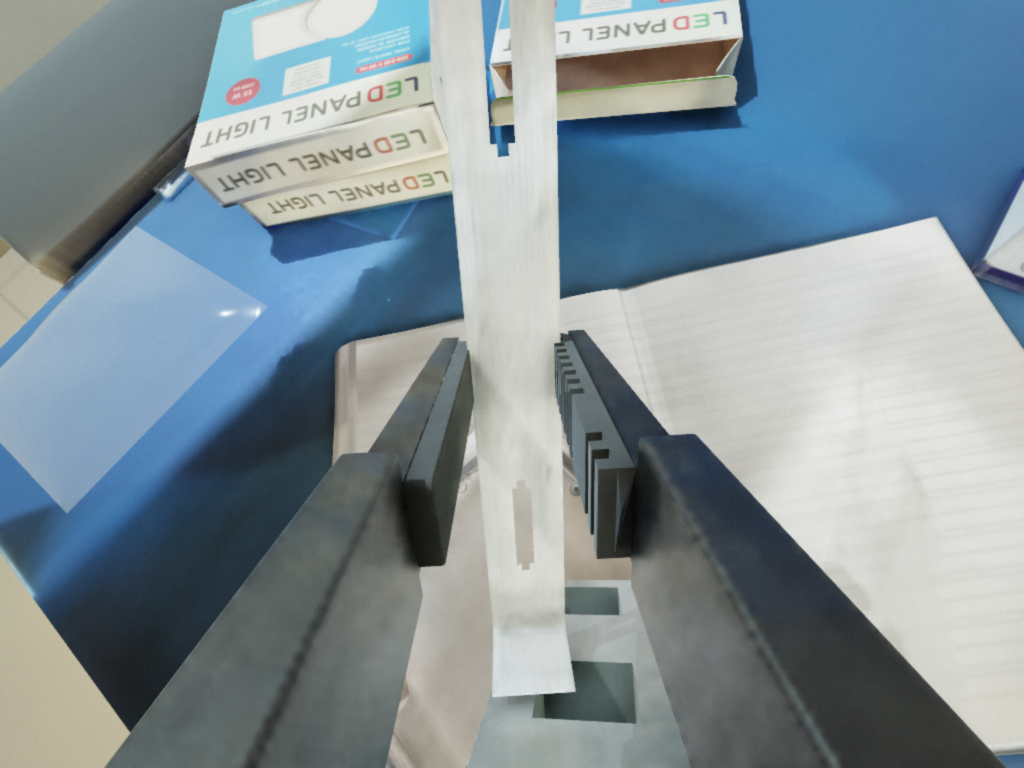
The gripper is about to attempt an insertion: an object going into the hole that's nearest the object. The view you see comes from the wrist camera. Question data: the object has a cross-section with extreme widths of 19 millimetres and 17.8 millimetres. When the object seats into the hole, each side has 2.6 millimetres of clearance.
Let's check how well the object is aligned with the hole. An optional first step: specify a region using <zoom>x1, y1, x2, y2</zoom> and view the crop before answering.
<zoom>260, 358, 670, 768</zoom>
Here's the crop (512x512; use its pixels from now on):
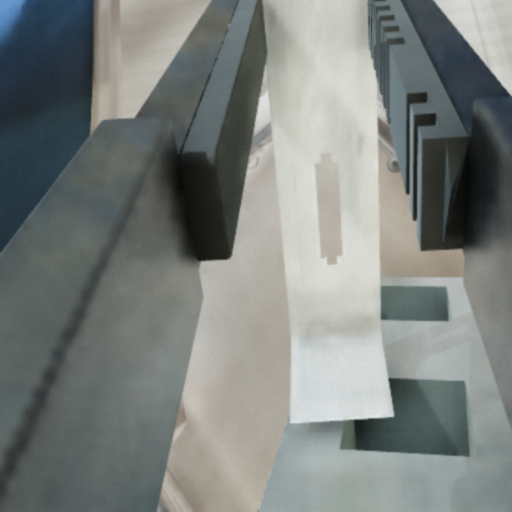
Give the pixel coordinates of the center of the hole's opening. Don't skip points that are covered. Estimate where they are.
(407, 412)
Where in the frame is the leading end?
(338, 374)
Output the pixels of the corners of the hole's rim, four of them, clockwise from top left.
(351, 376), (464, 380), (479, 457), (339, 449)
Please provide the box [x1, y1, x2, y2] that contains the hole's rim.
[339, 376, 479, 457]
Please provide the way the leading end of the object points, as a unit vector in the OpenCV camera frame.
[0.05, 0.94, 0.35]
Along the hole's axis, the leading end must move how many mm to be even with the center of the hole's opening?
7.5 mm
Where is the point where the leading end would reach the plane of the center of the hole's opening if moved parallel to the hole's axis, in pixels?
(340, 414)
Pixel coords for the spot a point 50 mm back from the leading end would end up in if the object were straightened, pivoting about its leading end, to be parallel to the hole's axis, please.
(325, 120)
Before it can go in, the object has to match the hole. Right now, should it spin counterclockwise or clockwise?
clockwise
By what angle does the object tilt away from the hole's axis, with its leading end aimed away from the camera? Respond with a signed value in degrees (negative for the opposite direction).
24.2
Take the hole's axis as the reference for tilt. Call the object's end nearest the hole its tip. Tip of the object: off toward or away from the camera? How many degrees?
Away, 24.2°
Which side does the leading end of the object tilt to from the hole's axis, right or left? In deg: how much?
Left, 1.4°
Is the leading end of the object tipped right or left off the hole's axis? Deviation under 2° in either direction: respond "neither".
neither
